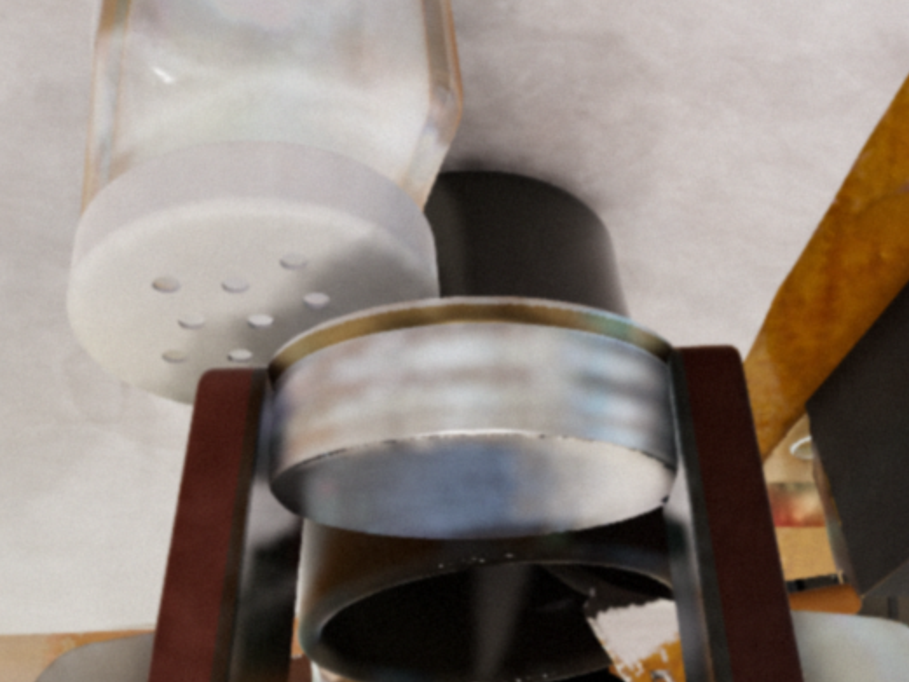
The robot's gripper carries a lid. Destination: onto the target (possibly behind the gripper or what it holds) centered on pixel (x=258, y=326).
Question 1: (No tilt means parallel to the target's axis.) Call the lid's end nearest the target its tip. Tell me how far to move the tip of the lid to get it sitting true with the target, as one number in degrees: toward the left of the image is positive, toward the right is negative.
4°

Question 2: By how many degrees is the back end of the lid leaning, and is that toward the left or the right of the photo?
4°, toward the left.

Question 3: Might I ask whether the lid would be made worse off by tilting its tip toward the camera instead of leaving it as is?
Yes
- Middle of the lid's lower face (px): (474, 379)
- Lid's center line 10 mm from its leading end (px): (476, 471)
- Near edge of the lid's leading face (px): (489, 293)
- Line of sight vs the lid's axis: 70 deg
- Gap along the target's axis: 9 mm
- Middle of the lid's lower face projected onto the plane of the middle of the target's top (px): (466, 311)
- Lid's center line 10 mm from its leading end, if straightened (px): (484, 464)
